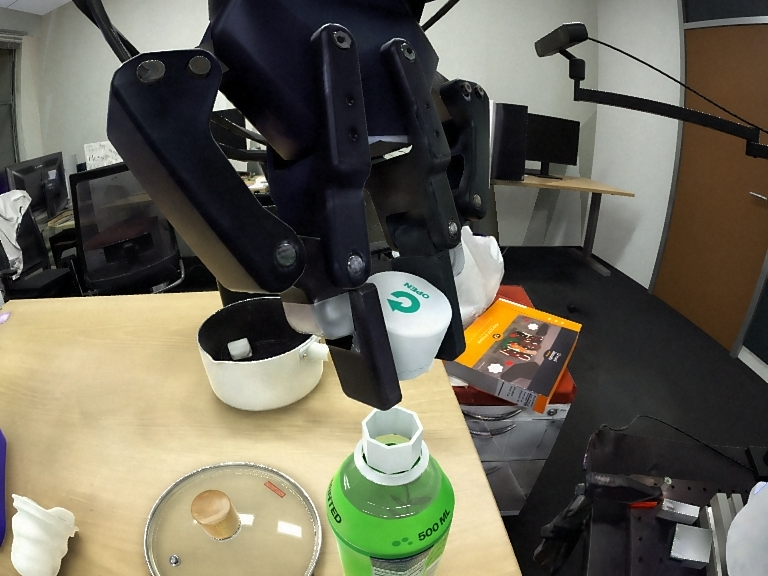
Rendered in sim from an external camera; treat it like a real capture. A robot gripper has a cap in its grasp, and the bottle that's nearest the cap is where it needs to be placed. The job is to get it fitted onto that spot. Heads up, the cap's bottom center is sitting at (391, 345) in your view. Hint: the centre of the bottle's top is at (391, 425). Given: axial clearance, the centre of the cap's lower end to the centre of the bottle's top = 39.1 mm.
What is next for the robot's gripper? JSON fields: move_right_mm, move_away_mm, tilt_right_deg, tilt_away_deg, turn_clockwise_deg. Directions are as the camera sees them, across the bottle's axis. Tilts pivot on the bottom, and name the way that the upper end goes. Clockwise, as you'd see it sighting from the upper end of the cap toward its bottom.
{"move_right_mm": 0.9, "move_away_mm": -0.1, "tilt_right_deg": -12, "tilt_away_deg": 12, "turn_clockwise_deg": 0}
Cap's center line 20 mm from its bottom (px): (406, 301)
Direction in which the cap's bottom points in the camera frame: [-0.21, 0.77, 0.60]
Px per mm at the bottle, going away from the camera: 1.8
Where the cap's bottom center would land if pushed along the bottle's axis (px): (389, 425)
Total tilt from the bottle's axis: 18 degrees
